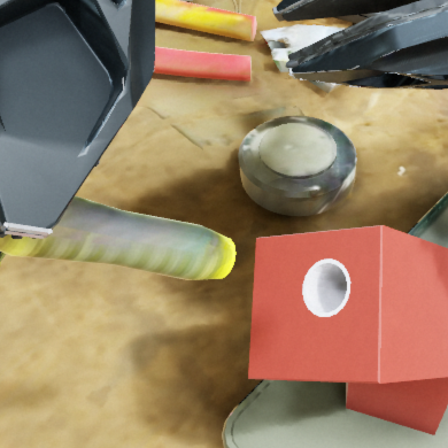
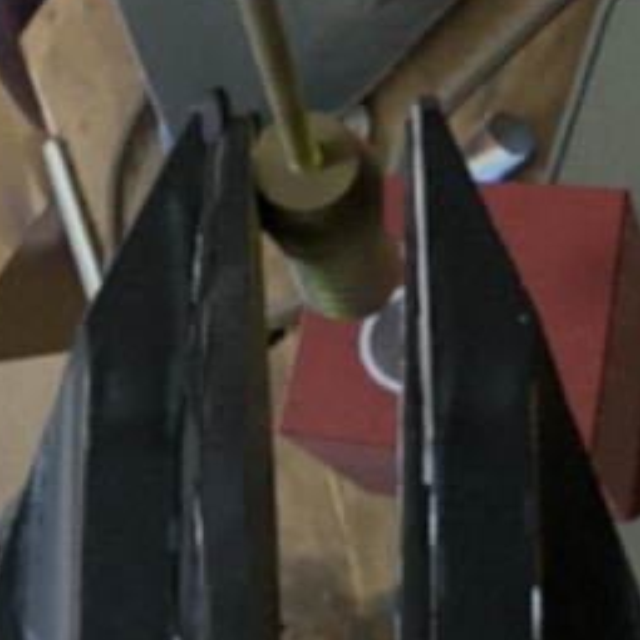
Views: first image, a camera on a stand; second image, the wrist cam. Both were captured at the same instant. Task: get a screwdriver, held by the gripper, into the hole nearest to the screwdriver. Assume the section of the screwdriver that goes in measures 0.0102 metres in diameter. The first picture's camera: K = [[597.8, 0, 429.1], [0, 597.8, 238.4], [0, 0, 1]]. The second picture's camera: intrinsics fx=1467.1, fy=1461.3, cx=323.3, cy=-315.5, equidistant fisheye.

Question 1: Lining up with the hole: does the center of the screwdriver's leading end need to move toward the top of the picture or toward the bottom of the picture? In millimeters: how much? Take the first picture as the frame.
down, 2.6 mm
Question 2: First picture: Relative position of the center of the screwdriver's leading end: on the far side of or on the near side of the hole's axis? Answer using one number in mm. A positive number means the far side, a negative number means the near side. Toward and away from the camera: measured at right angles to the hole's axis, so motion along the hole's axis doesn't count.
1.9
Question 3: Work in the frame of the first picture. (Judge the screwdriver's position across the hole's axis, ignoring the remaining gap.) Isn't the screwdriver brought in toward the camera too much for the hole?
No
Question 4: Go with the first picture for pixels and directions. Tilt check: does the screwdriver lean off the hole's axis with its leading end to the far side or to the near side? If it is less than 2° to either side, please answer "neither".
near side
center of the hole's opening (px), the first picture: (326, 287)
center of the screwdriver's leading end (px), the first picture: (222, 258)
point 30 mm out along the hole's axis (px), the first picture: (233, 273)
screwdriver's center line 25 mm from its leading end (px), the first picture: (86, 231)
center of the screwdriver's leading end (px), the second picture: (353, 284)
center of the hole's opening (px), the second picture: (416, 338)
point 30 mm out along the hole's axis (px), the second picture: (350, 261)
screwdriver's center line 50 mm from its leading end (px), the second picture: (287, 116)
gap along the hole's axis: 31.5 mm
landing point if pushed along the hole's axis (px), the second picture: (423, 362)
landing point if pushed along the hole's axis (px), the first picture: (321, 275)
